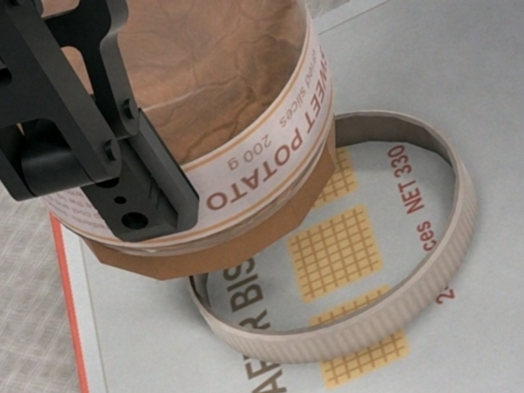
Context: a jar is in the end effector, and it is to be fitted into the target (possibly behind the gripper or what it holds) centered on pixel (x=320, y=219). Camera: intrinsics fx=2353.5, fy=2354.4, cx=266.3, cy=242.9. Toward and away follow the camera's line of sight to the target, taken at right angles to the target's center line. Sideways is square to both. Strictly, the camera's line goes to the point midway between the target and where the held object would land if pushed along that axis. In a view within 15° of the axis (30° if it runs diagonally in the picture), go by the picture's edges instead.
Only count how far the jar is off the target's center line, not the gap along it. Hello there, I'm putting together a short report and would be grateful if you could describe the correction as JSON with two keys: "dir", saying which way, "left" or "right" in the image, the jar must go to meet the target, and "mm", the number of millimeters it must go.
{"dir": "right", "mm": 20}
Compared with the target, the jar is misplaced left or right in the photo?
Left
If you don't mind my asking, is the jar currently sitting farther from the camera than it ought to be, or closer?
farther
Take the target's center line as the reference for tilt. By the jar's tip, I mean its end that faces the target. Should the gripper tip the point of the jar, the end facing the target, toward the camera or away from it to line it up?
Toward the camera
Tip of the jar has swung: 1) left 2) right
1
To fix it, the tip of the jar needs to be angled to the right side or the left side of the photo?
It needs to be angled to the right side.
